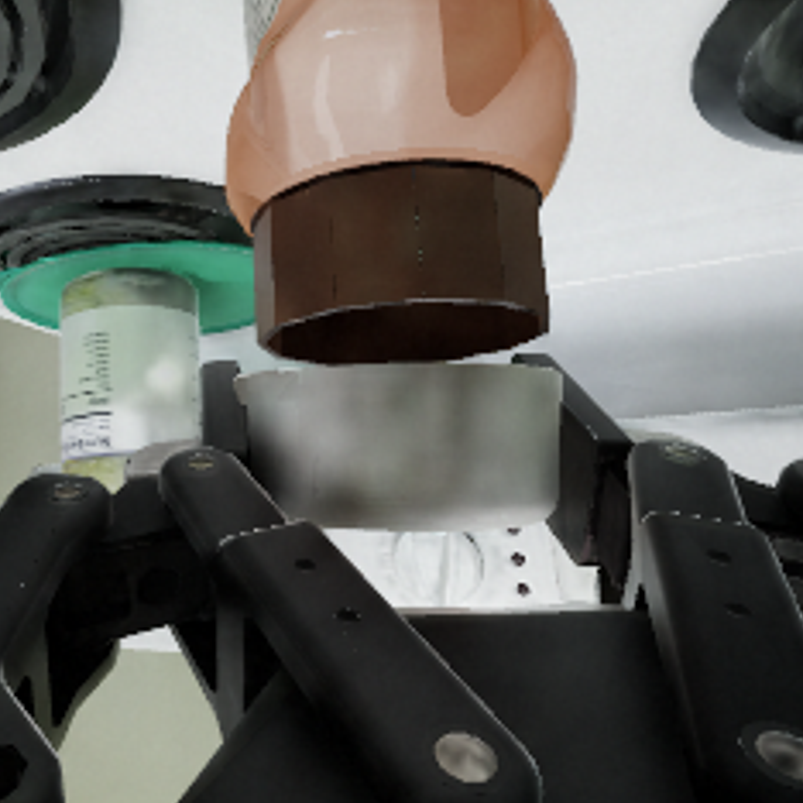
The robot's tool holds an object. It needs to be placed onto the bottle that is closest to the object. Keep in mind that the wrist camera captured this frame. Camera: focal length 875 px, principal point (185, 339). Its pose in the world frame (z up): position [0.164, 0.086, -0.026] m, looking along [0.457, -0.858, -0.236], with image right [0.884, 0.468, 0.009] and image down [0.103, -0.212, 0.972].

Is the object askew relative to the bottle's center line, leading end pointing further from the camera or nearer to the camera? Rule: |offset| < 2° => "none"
Nearer
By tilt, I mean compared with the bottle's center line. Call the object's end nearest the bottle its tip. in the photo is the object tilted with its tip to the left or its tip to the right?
right
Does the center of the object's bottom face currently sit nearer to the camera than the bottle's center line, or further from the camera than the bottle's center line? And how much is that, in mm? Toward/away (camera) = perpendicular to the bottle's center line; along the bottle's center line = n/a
Hard to tell from this view: probably between 3 mm further and 14 mm further. I'd look again from closer, or from another side.
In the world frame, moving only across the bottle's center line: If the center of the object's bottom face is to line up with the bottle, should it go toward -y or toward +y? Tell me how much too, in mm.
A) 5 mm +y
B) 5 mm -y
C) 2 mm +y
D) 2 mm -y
A
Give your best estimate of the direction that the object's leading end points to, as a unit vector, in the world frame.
[-0.05, 0.11, -0.99]
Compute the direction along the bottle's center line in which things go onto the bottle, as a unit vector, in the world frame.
[0.00, 0.00, -1.00]
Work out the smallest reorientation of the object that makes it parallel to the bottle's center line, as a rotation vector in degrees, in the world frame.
[-6, -3, 0]
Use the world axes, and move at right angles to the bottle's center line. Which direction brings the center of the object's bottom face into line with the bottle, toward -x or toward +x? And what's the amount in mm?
-x, 2 mm
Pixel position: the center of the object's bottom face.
(390, 376)
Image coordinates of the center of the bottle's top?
(400, 339)
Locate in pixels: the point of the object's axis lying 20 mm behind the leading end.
(393, 494)
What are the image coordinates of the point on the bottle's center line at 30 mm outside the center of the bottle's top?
(413, 522)
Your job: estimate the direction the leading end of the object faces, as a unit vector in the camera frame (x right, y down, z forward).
[0.00, -0.99, 0.12]
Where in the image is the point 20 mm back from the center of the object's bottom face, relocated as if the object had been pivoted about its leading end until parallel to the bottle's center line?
(398, 494)
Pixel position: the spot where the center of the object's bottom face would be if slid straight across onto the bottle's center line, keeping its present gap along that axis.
(402, 369)
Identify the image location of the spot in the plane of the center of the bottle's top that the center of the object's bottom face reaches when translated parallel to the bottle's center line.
(388, 347)
